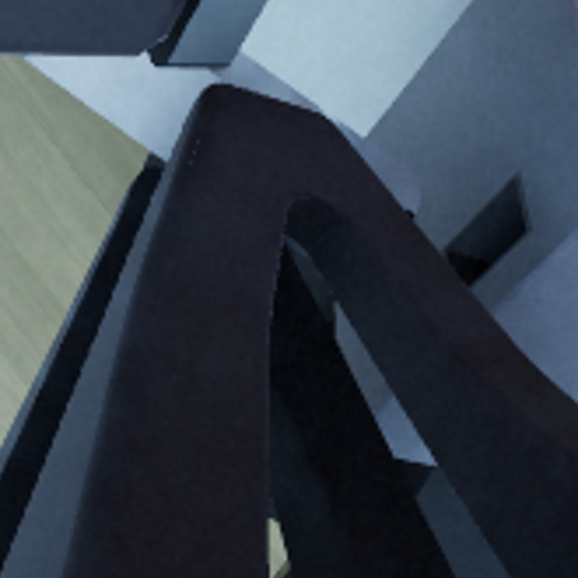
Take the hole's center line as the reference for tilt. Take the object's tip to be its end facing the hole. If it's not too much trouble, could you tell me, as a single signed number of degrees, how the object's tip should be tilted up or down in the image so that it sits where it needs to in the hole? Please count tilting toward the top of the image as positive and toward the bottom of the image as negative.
+16°

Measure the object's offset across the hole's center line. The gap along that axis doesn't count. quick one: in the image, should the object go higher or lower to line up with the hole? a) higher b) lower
a

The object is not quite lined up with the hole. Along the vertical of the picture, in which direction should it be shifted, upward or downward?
Upward

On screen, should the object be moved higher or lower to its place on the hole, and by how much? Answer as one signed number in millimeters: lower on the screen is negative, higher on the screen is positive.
+2.4 mm

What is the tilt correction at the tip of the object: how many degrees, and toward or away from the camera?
10° away from the camera
